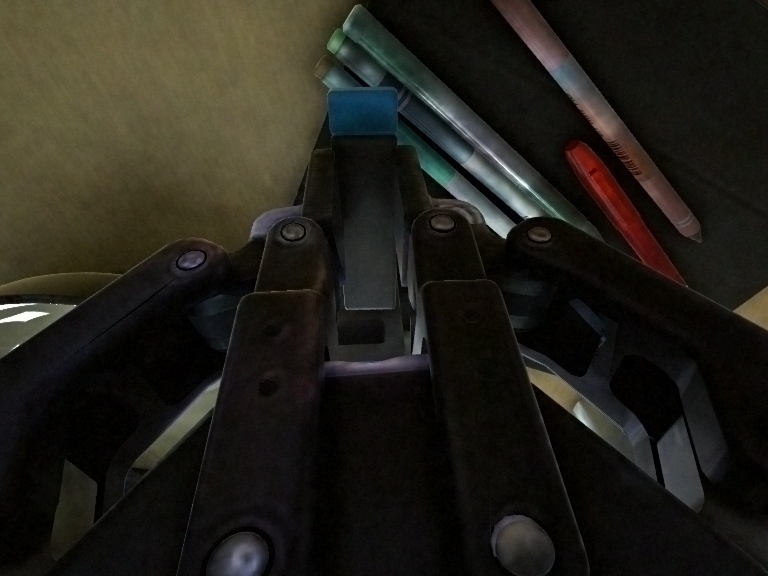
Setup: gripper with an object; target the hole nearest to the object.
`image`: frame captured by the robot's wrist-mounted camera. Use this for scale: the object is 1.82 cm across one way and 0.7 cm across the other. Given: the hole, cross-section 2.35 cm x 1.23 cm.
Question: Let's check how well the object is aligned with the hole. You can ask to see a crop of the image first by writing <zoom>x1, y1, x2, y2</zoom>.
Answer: <zoom>210, 110, 530, 430</zoom>
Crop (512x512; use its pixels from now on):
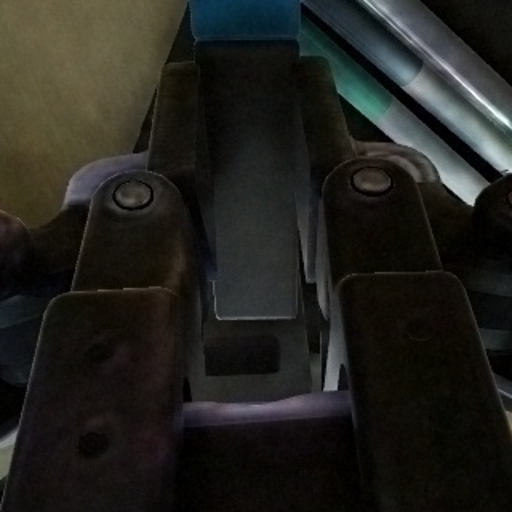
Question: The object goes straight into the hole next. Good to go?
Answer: Not yet. Swing the object's rear end 4° to the near side, pivoting on its leading end. Move the object 6.6 mm left. Then slide it straight in.
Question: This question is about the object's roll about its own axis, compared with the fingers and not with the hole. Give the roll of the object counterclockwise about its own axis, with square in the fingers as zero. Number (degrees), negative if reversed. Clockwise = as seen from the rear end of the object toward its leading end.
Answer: -2
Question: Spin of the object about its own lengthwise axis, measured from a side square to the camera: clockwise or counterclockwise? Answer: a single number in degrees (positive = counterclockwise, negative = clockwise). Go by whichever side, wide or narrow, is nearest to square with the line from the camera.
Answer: -2
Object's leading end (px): [256, 312]
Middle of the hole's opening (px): [230, 355]
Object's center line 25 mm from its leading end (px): [253, 216]
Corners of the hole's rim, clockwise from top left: [182, 338], [279, 335], [281, 373], [178, 377]
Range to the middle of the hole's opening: 15.6 cm
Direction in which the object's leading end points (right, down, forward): [0.01, 0.81, 0.59]
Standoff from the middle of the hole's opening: 11.9 mm
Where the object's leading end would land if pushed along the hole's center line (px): [258, 348]
